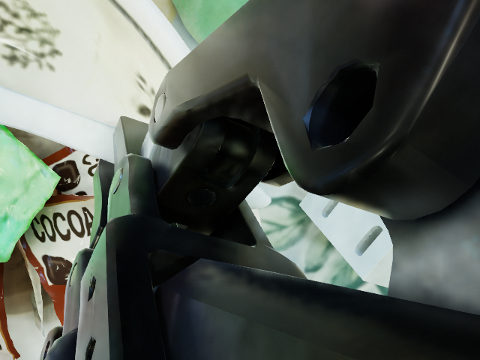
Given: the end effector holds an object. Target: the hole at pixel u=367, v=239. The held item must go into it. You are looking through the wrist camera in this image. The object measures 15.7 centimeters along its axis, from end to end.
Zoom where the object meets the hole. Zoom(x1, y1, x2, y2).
zoom(210, 140, 400, 330)
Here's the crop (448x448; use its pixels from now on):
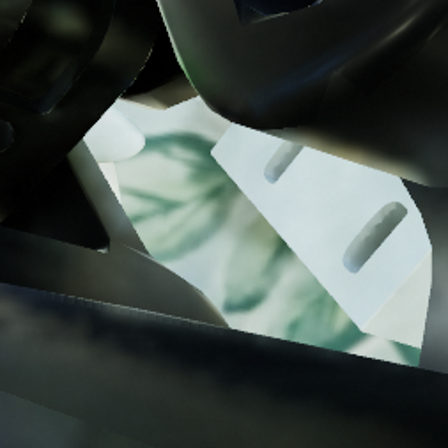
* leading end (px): x=142, y=146
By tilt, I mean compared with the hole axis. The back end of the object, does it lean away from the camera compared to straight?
Yes
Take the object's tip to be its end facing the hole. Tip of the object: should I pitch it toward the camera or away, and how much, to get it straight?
Away, 15°
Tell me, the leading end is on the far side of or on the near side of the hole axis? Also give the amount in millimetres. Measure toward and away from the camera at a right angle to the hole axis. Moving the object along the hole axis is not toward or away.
far side, 9.2 mm
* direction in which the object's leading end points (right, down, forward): [0.88, 0.32, 0.35]
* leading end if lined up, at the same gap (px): x=182, y=159
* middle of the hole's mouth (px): x=372, y=235
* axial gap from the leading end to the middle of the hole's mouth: 48.4 mm
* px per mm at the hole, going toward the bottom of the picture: 5.8
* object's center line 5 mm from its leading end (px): x=114, y=136
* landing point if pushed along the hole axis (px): x=330, y=221
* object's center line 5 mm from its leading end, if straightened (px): x=118, y=136
